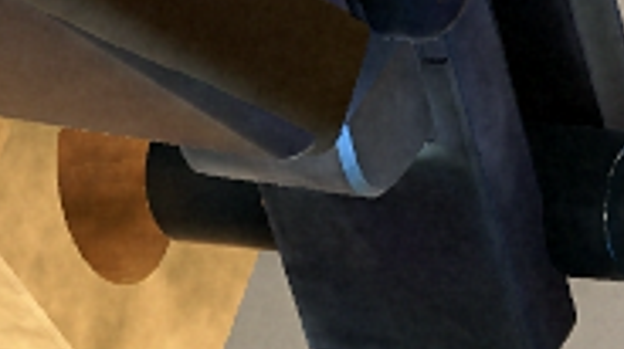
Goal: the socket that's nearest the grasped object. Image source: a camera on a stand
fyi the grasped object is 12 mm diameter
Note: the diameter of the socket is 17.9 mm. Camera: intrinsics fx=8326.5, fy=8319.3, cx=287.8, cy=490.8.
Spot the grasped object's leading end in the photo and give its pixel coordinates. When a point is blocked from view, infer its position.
(185, 170)
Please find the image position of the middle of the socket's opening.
(118, 176)
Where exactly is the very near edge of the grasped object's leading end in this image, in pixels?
(142, 173)
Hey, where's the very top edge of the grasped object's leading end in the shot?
(186, 96)
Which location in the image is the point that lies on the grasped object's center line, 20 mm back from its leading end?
(388, 186)
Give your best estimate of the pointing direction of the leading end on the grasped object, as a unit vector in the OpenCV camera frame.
[-0.82, -0.09, 0.56]
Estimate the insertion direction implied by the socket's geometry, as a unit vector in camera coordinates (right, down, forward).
[-0.84, 0.06, 0.54]
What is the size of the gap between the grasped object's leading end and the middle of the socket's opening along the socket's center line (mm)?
7
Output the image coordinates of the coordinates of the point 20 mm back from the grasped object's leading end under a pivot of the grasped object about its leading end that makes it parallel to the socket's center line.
(393, 149)
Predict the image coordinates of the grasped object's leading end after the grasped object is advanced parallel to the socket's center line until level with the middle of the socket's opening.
(118, 176)
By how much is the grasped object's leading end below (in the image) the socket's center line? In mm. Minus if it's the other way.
0
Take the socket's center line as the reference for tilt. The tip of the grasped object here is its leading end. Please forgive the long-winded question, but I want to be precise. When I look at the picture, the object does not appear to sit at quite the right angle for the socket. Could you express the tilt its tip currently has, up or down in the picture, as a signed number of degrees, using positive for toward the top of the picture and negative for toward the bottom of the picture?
+8°
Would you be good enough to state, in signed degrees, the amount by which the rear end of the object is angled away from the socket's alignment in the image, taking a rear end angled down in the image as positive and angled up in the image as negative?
+8°
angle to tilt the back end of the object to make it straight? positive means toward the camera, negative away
-3°
